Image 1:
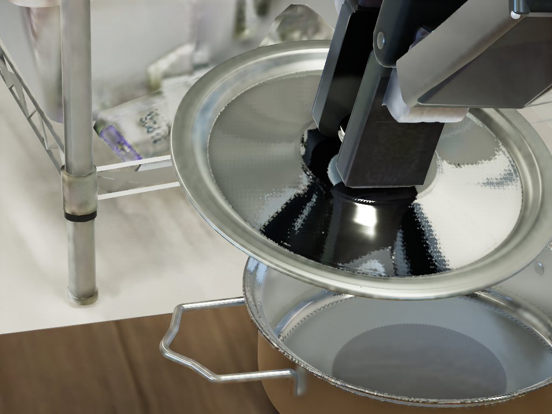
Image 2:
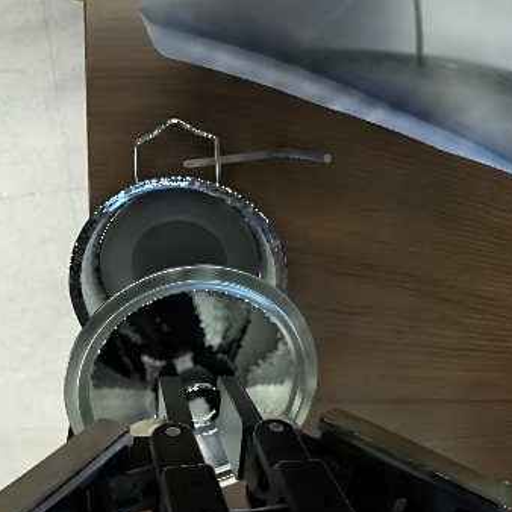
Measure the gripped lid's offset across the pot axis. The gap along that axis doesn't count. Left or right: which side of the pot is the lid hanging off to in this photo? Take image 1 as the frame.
left
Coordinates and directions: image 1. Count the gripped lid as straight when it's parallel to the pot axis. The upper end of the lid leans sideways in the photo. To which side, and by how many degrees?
Right, 8°
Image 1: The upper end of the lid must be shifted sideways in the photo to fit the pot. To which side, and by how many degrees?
Left, 8°
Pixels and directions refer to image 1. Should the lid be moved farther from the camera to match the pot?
Yes
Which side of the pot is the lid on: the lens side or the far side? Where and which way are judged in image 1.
the lens side
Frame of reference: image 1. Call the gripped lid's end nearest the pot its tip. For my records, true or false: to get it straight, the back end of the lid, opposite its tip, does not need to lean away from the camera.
False
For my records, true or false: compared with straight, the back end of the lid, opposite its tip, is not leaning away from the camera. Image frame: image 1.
True
